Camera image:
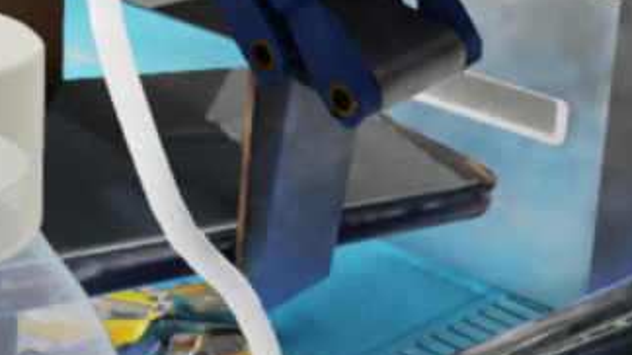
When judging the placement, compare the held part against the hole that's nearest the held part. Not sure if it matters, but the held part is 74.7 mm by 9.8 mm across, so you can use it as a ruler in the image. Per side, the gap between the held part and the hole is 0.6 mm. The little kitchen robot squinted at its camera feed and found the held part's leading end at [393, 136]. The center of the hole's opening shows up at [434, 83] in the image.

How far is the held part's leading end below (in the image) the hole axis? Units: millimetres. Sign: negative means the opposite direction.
+9.3
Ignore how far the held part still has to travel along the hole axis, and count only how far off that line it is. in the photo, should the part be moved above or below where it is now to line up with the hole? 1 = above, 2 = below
1
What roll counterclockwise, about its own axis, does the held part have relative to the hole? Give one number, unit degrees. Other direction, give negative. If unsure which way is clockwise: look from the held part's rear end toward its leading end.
-8
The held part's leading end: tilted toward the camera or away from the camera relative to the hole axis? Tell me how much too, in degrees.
5 degrees away
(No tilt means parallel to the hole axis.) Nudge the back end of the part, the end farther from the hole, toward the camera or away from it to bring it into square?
Away from it
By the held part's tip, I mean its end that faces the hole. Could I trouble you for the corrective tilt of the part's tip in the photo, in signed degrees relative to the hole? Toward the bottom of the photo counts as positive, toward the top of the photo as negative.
-7°
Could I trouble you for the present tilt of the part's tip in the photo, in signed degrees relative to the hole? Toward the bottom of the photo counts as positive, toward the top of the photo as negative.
+7°
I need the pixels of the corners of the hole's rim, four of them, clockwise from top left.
[324, 29], [558, 101], [553, 143], [322, 68]
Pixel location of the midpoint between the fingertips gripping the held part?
[138, 238]
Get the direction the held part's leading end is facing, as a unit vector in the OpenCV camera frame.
[0.57, -0.05, 0.82]
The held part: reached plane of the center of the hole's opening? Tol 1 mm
no
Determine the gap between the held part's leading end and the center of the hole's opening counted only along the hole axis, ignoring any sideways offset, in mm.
20.7
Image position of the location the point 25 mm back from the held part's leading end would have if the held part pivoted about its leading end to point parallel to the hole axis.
[326, 159]
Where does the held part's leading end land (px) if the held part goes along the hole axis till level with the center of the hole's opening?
[444, 118]
